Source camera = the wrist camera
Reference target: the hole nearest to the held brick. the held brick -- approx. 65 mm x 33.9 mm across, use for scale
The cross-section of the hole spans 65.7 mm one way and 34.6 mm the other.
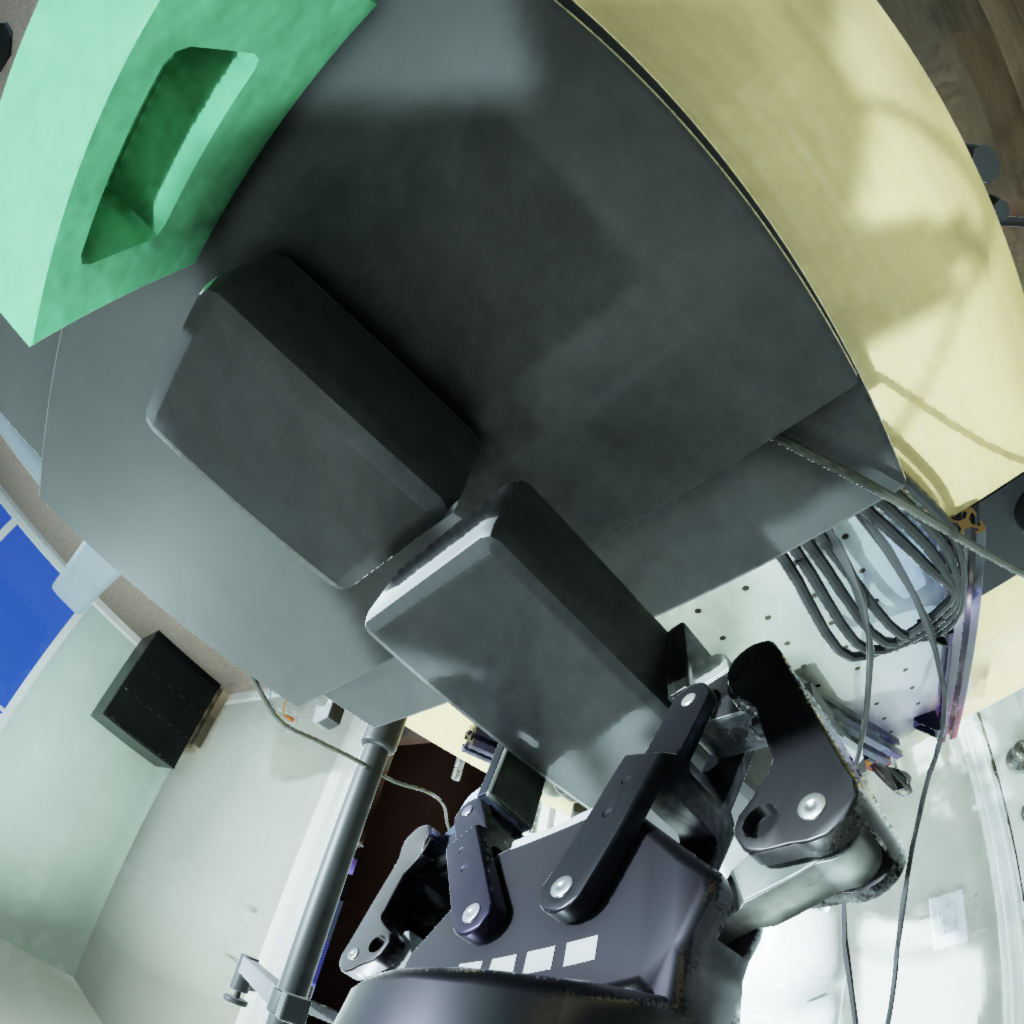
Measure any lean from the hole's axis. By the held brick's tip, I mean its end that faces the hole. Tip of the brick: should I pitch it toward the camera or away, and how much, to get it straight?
Toward, 8°
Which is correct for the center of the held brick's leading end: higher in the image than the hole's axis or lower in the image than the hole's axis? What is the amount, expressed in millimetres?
27.9 mm lower
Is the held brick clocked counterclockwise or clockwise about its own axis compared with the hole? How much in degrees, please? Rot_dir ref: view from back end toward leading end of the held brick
1° clockwise
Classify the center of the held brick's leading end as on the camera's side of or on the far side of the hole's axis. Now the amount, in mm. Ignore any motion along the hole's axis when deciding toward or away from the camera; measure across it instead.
21.6 mm to the far side
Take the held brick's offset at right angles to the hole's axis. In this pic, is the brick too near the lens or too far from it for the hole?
Too far
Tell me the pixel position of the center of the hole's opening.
(161, 157)
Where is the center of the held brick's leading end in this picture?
(433, 551)
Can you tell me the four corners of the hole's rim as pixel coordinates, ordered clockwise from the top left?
(174, 45), (265, 55), (159, 237), (76, 270)
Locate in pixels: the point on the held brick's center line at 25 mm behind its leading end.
(491, 606)
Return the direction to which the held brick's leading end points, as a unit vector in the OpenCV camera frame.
[-0.68, -0.70, -0.20]
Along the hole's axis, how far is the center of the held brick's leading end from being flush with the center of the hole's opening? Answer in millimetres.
132.1 mm
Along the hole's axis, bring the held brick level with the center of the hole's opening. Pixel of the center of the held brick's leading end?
(117, 258)
